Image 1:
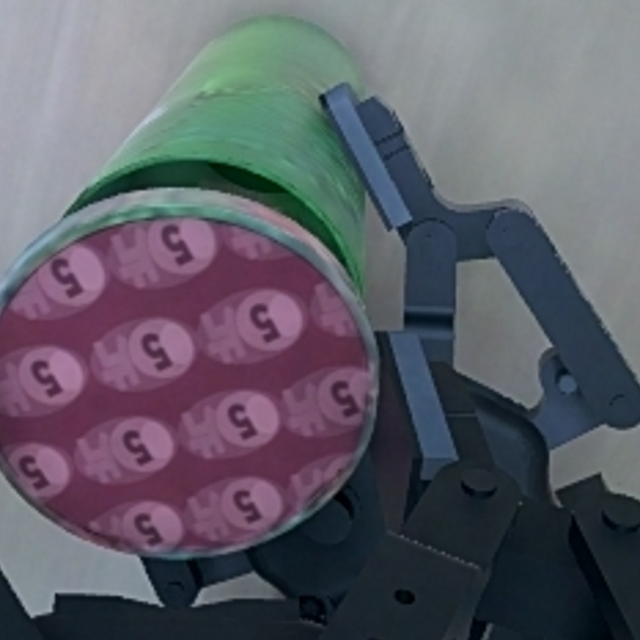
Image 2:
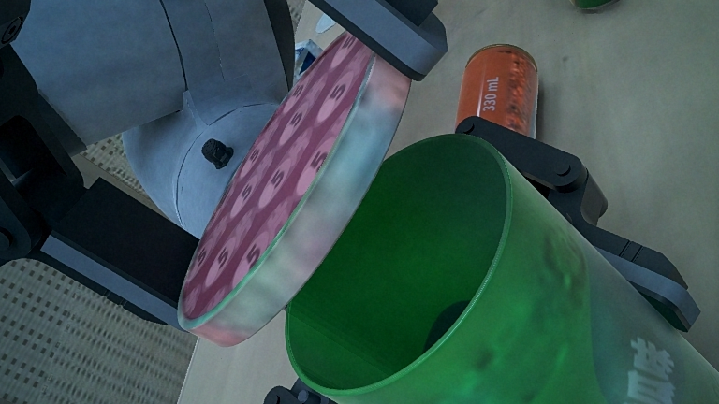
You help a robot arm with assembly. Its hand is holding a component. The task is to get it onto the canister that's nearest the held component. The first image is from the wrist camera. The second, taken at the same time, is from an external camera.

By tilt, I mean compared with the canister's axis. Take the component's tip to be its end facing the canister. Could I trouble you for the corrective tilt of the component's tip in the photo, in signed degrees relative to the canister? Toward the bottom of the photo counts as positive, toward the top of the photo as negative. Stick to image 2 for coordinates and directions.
+6°
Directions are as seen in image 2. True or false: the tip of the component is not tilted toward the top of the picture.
False
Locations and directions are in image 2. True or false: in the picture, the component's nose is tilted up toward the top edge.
True
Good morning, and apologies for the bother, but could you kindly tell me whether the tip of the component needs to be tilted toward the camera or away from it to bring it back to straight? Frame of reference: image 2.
Away
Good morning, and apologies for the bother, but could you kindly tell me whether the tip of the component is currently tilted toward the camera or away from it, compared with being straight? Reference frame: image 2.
Toward
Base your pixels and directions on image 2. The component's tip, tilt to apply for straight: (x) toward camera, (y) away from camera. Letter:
y
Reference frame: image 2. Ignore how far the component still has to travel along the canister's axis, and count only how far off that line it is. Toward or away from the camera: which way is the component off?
Away from the camera
